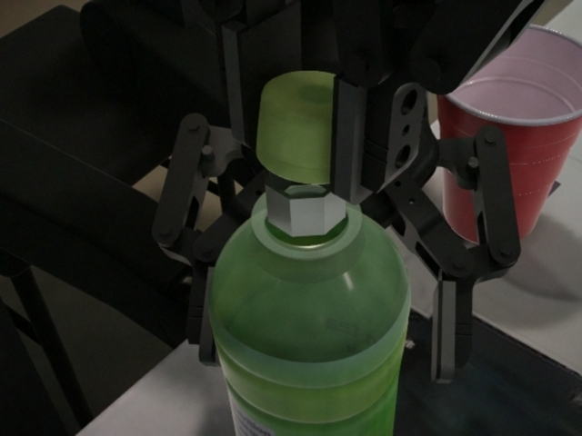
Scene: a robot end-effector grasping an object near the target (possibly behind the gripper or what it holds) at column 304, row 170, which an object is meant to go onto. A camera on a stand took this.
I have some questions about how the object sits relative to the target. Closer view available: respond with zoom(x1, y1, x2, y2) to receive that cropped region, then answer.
zoom(190, 80, 390, 280)
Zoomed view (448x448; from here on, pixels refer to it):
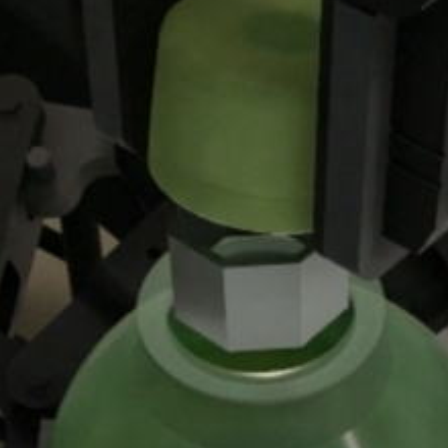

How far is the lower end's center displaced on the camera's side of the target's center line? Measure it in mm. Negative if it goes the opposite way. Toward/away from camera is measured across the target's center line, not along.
1

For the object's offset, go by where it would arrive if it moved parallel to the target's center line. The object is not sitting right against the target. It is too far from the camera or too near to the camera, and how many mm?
Too near to the camera, by 1 mm.

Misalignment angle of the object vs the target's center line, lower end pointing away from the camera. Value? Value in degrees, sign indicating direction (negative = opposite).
-9

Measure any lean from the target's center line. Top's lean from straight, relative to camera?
9° away from the camera.

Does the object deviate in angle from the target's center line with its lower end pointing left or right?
left

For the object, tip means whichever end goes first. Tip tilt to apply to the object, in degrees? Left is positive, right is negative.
-7°

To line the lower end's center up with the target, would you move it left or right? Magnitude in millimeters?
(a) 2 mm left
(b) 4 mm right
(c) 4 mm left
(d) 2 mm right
a
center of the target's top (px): [256, 203]
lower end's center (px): [268, 164]
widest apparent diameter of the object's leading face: 242 px
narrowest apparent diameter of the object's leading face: 128 px
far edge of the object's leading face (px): [263, 103]
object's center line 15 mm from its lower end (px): [281, 54]
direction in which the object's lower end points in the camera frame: [-0.09, 0.80, 0.60]
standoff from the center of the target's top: 7 mm
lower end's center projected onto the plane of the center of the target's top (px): [270, 210]
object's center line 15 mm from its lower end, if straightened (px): [265, 65]
